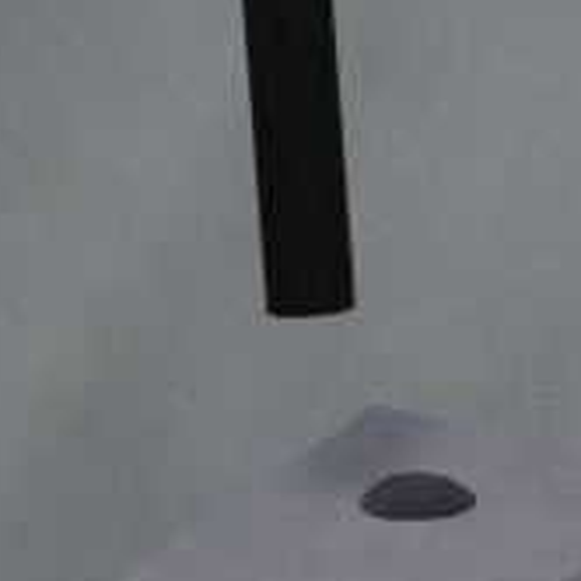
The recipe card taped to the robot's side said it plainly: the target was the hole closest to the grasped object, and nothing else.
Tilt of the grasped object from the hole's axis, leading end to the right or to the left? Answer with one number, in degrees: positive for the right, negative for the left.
3

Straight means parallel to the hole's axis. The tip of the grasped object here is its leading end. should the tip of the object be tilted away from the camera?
yes

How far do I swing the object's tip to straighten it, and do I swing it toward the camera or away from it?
9°, away from the camera

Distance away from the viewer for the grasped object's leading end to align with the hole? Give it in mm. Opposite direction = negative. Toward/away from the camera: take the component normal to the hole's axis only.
0.6

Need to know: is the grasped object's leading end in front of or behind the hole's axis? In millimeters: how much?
0.6 mm in front

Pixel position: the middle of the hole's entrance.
(417, 497)

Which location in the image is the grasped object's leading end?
(310, 306)

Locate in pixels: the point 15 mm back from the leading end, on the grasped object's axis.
(296, 123)

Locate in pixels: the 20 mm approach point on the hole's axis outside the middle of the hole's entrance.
(412, 270)

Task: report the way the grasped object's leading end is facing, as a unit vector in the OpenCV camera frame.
[0.07, 0.96, 0.27]

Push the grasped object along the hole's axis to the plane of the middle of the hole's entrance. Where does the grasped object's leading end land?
(315, 503)
